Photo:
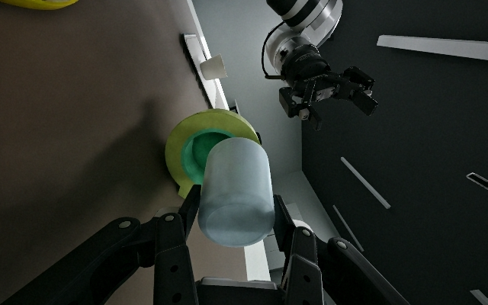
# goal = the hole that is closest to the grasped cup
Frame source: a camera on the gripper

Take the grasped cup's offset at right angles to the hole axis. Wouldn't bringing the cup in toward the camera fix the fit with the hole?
No

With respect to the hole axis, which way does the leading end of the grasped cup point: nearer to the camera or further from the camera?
nearer

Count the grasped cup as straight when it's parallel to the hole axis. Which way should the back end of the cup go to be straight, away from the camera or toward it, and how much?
Toward the camera, 5 degrees.

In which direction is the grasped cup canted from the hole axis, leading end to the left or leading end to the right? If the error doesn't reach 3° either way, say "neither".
neither
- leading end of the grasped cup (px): (237, 166)
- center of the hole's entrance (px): (214, 161)
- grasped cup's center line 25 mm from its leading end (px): (237, 178)
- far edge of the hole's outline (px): (210, 186)
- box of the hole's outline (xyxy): [184, 132, 244, 187]
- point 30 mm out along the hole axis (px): (210, 173)
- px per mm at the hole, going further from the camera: 0.7

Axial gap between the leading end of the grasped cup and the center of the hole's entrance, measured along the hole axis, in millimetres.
Unclear from this far: about 10 to 31 mm. A closer look would help.
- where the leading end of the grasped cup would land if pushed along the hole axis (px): (237, 160)
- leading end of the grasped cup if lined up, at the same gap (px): (213, 166)
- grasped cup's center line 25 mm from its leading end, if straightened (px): (237, 176)
